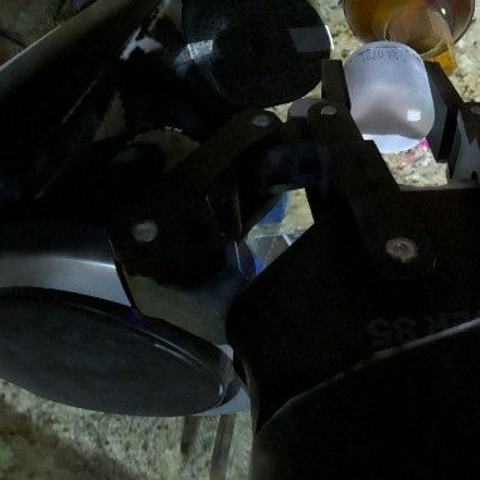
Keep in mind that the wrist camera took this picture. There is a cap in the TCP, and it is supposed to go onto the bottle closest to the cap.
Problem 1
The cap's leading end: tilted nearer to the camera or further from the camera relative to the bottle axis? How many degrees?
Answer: 6.0° nearer

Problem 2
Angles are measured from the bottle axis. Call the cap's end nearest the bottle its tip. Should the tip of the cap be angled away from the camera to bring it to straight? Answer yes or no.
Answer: yes

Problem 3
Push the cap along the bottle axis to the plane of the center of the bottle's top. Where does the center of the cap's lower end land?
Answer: [383, 62]

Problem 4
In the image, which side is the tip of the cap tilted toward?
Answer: Left

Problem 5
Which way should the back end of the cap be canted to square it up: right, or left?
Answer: It should be canted left.

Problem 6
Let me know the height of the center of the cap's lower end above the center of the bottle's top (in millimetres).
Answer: 10.0

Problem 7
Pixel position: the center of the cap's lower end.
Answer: [383, 76]

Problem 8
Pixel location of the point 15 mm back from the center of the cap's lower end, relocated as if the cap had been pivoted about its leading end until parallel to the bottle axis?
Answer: [384, 100]

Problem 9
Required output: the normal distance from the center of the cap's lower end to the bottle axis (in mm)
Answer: 16.0
